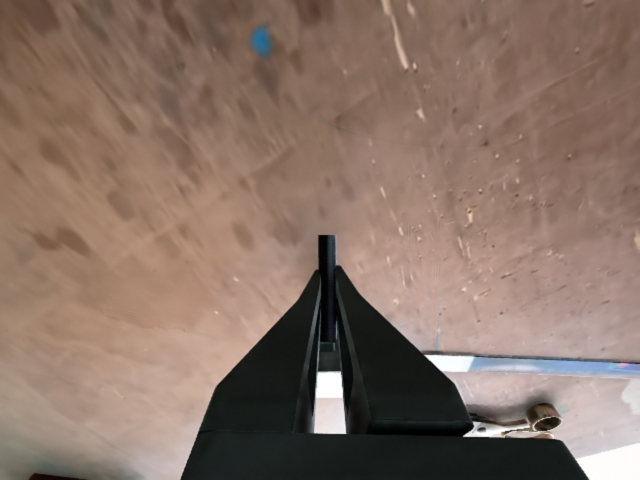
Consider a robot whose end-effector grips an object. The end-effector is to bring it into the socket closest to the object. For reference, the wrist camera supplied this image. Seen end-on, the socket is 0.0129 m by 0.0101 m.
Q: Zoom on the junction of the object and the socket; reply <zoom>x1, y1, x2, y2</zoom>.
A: <zoom>280, 260, 400, 380</zoom>
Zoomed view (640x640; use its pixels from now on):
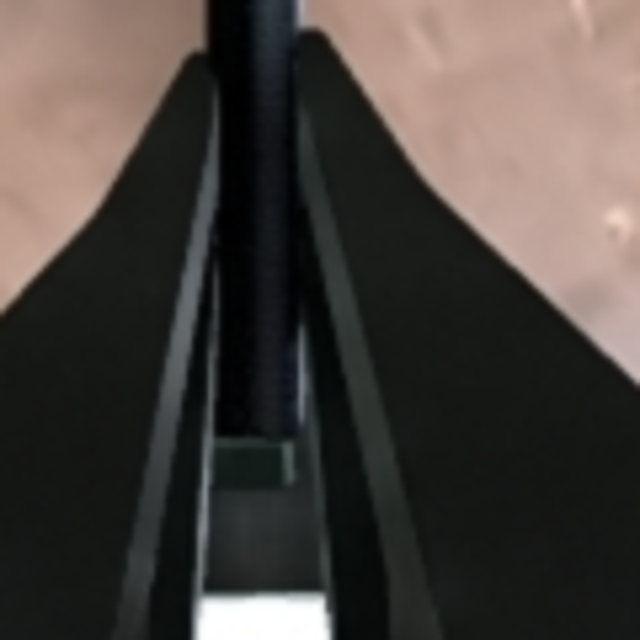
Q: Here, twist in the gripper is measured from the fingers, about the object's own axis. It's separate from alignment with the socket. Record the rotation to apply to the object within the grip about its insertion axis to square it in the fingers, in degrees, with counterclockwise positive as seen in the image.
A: +7°
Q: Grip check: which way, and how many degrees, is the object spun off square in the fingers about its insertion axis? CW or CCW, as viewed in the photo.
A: CW 7°
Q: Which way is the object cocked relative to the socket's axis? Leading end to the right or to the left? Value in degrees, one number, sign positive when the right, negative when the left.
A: 1
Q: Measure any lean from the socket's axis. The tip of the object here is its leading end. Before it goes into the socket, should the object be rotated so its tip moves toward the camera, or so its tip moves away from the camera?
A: It should be rotated so its tip moves away from the camera.
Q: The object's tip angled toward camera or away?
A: toward
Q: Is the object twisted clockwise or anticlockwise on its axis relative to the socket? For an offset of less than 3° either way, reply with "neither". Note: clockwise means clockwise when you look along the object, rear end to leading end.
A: clockwise
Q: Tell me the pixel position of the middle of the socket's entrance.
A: [244, 427]
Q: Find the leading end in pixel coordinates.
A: [258, 409]
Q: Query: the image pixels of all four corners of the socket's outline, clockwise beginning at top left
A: [197, 370], [287, 368], [295, 489], [196, 491]
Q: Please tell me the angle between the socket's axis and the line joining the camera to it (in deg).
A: 27
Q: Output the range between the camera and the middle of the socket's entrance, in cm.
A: 12.8 cm
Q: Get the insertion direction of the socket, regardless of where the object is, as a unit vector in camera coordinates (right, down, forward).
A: [0.02, 0.80, 0.60]
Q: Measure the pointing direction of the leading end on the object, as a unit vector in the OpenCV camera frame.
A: [0.01, 1.00, 0.03]
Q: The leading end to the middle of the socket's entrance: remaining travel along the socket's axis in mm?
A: 3.9 mm
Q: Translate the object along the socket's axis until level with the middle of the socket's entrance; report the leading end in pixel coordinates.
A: [258, 427]
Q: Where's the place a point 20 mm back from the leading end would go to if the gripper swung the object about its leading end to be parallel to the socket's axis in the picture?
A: [259, 300]
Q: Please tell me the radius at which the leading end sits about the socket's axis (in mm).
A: 1.5
